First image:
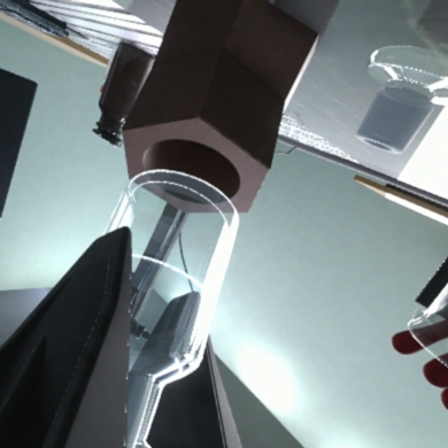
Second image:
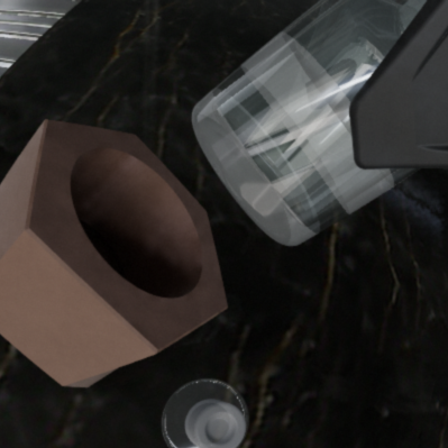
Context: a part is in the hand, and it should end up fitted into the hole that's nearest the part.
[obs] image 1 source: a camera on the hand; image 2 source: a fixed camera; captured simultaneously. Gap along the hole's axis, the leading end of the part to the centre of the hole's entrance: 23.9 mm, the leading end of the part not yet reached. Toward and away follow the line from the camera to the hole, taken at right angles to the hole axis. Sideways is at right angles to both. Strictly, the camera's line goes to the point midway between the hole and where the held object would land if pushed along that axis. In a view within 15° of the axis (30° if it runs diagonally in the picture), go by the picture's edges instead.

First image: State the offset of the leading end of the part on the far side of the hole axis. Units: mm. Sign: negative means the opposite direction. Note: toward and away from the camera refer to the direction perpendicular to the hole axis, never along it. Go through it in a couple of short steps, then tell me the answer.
The first image: leading end at (182, 204), hole at (190, 175)
The second image: leading end at (245, 176), hole at (145, 216)
Let g be the gap along the axis, d the offset away from the first image's camera, and s the offset to the right in the first image
s ≈ 1.0 mm
In the first image it looks 11.1 mm out along the axis: 0.82 g + 0.57 d = 11.1
In the second image it looks 27.2 mm out along the axis: 0.85 g - 0.48 d - 0.23 s = 27.2
Solving: g = 23.9 mm, d = -14.9 mm
Answer: -14.9
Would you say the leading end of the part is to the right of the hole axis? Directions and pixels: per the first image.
Yes
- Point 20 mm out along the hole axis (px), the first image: (177, 212)
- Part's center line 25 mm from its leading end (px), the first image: (161, 263)
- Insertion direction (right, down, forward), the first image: [0.29, -0.86, 0.42]
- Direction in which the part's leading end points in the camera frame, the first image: [0.31, -0.85, 0.42]
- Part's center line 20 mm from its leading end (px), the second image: (306, 131)
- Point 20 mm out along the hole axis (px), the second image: (203, 171)
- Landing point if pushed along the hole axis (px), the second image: (179, 221)
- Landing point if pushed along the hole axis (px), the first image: (199, 156)
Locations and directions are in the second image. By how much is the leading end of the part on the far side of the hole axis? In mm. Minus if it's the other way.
13.4
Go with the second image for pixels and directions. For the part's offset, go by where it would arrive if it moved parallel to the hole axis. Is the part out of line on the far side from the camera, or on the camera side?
On the far side from the camera, 13.4 mm.
